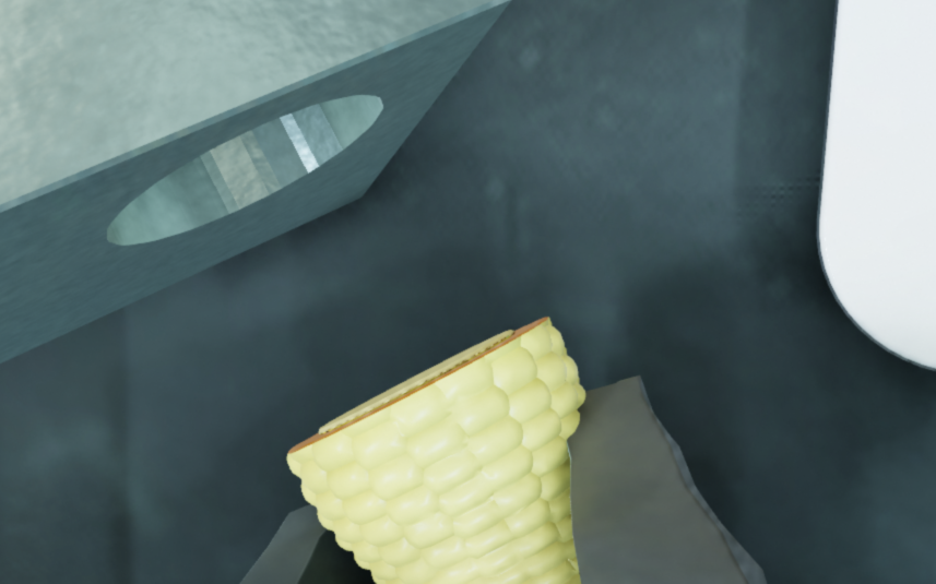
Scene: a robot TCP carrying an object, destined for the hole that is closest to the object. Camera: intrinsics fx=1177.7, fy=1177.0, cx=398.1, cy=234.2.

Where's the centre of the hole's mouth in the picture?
[248, 173]

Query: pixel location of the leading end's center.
[414, 379]

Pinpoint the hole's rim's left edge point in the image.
[110, 242]

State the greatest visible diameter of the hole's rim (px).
306 px

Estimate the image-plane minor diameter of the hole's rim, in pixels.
67 px

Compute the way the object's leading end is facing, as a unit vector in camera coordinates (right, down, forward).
[-0.46, -0.88, 0.09]

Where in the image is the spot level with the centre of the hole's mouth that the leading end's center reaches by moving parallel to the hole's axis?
[293, 145]

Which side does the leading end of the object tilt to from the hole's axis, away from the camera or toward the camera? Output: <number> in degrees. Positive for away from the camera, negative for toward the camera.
-1

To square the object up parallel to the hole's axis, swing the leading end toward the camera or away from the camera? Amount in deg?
Away, 1°

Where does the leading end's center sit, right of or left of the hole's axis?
Right

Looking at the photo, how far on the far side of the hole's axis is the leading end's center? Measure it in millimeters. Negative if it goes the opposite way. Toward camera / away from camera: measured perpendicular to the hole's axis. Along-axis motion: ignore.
-3
